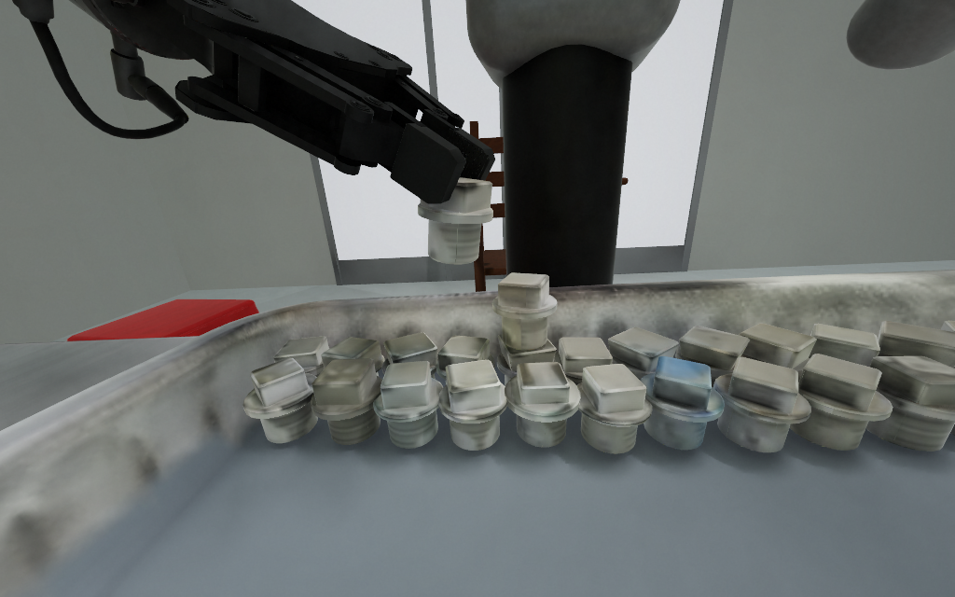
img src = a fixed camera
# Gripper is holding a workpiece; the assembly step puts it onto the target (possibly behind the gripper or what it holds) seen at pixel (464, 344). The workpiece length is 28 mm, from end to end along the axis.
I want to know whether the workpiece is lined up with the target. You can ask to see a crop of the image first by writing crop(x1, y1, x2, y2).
crop(330, 130, 620, 420)
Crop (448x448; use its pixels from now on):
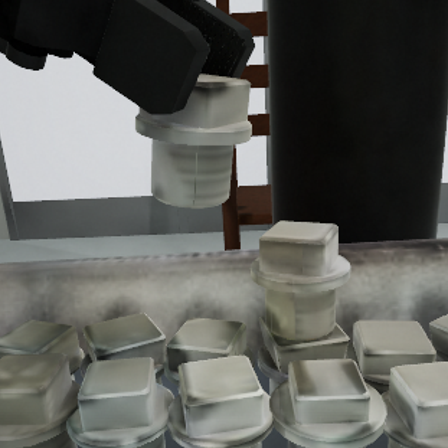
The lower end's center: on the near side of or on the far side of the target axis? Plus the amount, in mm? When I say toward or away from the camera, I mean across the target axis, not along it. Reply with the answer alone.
4.4 mm to the near side
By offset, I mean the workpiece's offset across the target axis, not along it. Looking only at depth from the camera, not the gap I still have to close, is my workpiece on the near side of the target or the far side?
It's on the near side.
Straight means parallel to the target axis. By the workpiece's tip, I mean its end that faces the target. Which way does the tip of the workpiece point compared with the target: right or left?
Left
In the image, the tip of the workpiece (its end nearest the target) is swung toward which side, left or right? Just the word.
left
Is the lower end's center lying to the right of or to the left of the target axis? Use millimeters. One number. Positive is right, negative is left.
-1.8
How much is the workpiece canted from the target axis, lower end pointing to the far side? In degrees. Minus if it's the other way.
+5.8
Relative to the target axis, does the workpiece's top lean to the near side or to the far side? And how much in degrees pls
5.8 degrees to the near side
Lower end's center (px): (190, 196)
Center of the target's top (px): (207, 331)
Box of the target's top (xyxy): [164, 314, 246, 350]
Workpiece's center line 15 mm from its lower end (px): (193, 136)
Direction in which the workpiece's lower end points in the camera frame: [-0.08, 0.90, 0.42]
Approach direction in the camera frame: [0.05, 0.94, 0.34]
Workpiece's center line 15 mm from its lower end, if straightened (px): (185, 135)
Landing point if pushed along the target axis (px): (201, 339)
